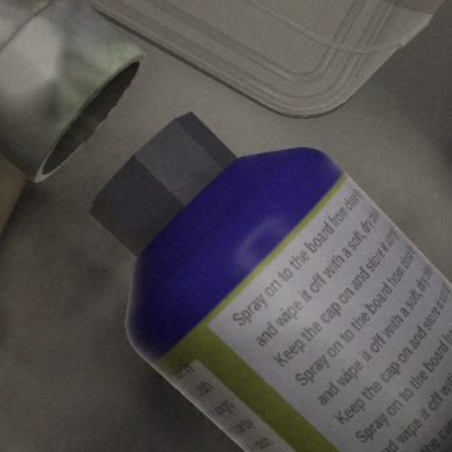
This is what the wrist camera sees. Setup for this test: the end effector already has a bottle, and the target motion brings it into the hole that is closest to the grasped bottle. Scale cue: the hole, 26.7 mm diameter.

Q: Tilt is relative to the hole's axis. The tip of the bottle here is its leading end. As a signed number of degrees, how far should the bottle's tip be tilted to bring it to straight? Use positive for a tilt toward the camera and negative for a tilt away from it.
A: +4°
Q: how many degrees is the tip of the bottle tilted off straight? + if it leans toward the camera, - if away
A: -4°
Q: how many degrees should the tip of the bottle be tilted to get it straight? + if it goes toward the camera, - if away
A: +4°
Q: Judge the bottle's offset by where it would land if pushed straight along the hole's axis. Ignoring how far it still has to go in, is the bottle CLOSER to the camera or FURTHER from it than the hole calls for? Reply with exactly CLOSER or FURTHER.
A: CLOSER
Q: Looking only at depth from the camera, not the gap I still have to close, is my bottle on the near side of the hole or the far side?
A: It's on the near side.
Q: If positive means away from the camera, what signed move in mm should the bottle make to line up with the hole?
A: +5.8 mm
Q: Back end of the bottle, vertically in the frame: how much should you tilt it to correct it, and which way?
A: 5°, up
